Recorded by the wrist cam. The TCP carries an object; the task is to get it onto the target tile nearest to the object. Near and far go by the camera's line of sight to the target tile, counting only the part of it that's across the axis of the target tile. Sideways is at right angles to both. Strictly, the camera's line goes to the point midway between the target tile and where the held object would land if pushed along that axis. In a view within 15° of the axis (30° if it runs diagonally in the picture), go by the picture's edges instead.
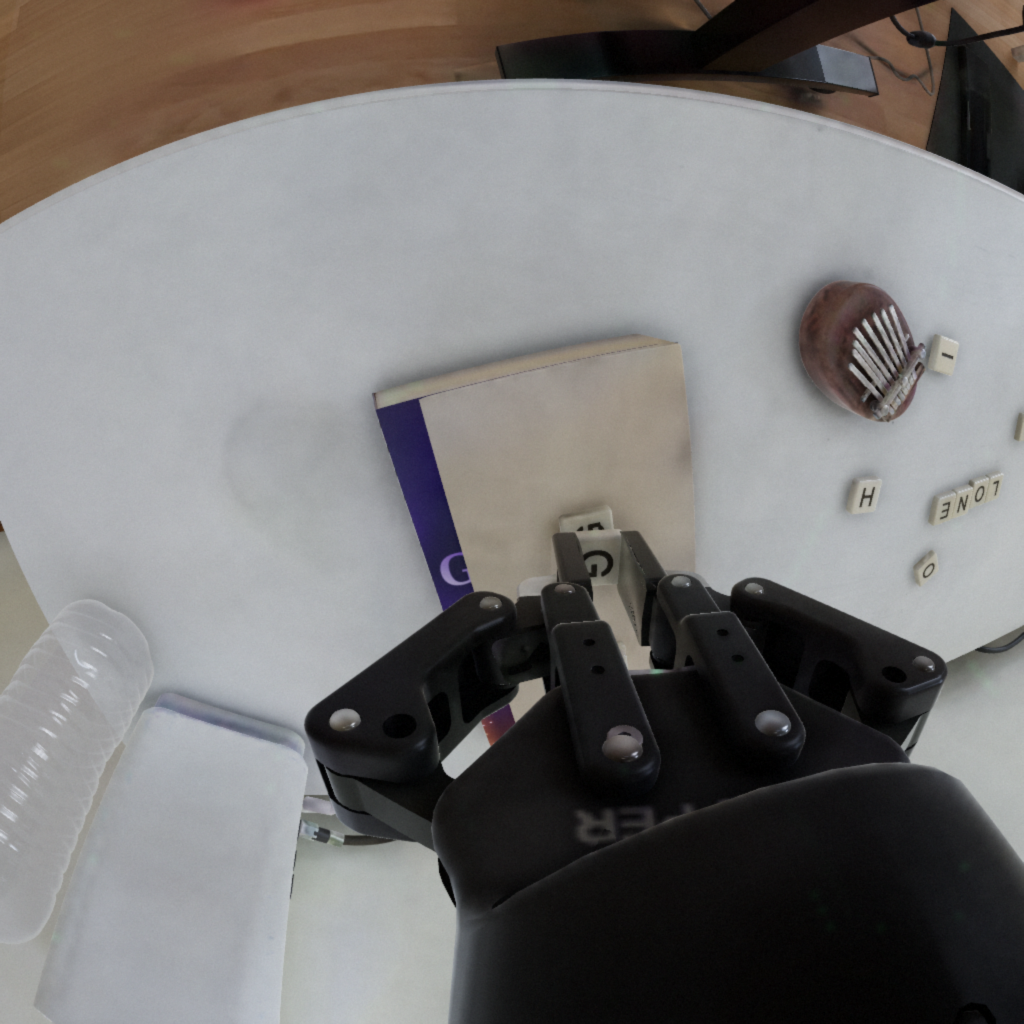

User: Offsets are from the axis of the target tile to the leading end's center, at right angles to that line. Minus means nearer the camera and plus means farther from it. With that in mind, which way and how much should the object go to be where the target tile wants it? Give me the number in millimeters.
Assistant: +3 mm
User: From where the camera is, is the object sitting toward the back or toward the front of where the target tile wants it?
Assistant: front
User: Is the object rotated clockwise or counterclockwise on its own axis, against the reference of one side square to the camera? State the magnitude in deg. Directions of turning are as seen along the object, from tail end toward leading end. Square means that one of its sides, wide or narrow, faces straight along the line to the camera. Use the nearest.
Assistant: clockwise, 16 deg
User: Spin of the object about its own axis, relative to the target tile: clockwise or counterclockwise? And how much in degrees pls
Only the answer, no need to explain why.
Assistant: clockwise, 8 deg
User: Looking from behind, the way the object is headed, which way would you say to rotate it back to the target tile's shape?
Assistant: Counterclockwise.
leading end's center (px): (593, 554)
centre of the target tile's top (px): (589, 537)
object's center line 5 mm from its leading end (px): (595, 562)
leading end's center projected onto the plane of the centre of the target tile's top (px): (583, 534)
